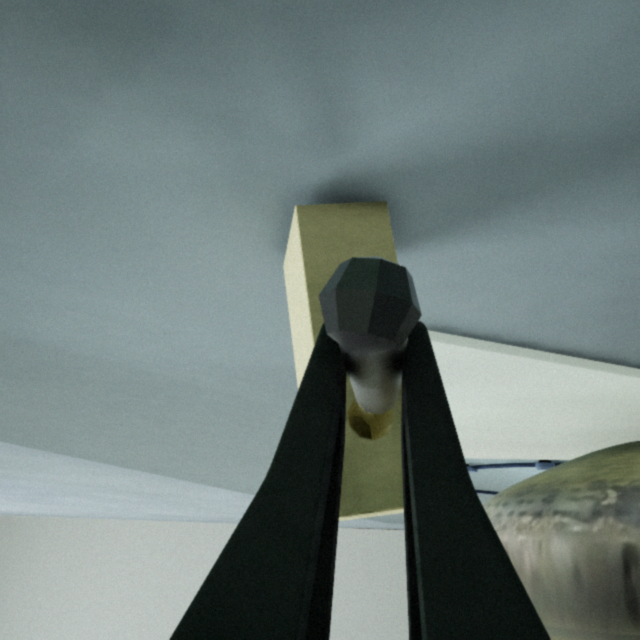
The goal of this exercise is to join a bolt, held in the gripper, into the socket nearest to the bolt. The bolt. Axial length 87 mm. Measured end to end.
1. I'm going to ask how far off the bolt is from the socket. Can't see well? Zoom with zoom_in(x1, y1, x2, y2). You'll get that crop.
zoom_in(300, 320, 470, 490)
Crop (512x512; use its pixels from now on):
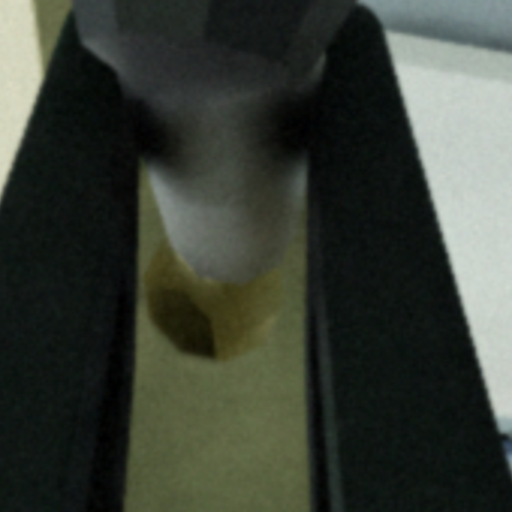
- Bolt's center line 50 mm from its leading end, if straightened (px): (411, 26)
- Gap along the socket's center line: 18.2 mm
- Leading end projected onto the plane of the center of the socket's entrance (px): (189, 263)
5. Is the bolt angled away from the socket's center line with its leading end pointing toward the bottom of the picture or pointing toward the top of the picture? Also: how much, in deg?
Up, 5 deg
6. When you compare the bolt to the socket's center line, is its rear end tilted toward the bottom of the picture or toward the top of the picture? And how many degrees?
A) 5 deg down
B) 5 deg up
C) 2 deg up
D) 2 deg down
A
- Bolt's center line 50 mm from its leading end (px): (220, 94)
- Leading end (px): (231, 218)
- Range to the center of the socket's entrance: 18.3 cm
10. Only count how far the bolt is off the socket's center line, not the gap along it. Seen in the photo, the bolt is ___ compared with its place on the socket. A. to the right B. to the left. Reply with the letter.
B
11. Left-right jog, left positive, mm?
-2.2 mm
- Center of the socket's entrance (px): (214, 289)
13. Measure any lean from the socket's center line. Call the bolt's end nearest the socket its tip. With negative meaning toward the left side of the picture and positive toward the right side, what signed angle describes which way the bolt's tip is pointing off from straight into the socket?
+13°
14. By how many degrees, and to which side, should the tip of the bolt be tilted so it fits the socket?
13° to the left
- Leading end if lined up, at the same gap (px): (259, 247)
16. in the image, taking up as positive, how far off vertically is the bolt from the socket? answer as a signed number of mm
+2.4 mm
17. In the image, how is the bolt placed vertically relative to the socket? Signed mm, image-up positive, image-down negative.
+2.4 mm
